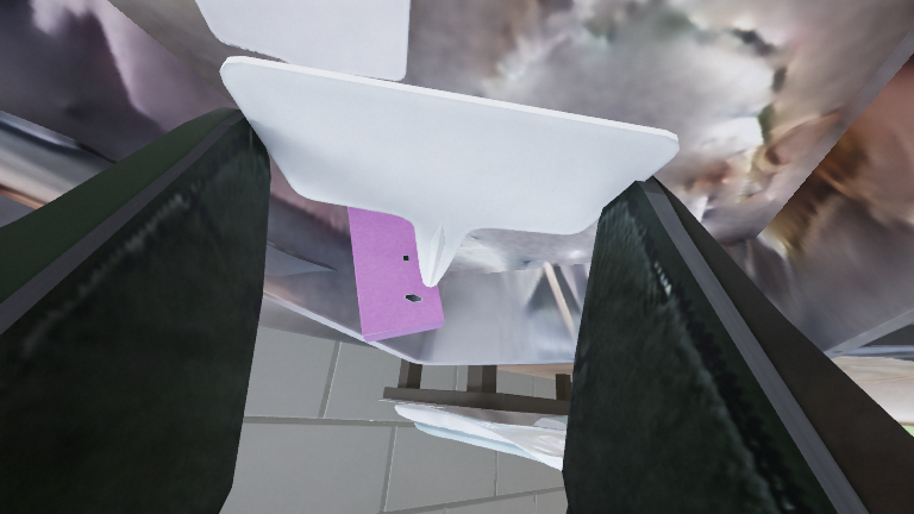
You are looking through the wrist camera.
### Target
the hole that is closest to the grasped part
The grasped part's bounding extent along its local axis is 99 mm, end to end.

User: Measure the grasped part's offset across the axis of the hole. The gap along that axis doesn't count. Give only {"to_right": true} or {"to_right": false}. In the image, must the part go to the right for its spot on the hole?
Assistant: {"to_right": false}
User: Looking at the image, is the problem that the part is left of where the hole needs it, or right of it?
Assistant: It's right of it.
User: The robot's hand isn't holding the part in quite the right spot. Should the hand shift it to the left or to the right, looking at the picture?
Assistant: It should shift it to the left.
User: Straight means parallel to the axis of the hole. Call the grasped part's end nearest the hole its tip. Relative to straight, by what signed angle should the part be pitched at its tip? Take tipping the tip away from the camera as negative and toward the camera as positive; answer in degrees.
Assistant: +4.2°
